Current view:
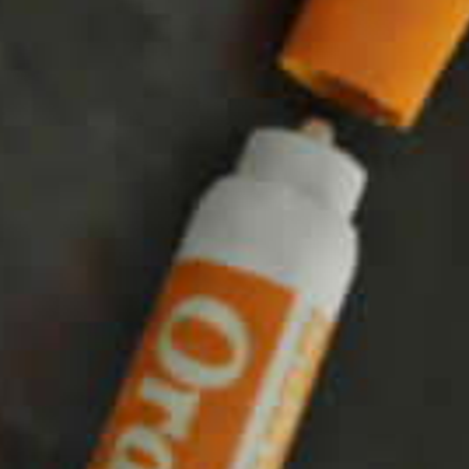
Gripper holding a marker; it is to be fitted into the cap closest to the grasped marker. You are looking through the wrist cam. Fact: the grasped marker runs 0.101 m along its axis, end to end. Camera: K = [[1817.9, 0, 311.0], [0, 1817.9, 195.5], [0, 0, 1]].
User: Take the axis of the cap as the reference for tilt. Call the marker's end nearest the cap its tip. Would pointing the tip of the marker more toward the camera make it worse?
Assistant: No
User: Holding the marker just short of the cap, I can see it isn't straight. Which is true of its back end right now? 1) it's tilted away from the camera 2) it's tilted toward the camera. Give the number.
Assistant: 2
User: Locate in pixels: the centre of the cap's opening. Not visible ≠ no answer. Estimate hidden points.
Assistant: (344, 93)
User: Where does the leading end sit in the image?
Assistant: (321, 122)
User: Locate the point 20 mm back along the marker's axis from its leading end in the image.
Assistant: (252, 300)
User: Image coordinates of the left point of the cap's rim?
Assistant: (284, 63)
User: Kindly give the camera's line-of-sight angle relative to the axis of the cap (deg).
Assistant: 80.5
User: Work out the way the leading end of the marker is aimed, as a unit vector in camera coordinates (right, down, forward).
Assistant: [0.34, -0.89, 0.31]
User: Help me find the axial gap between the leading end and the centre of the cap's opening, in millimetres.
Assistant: 3.8
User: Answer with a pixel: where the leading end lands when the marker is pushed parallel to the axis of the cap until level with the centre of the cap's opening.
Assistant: (338, 89)
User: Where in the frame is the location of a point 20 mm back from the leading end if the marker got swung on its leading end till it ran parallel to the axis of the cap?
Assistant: (231, 297)
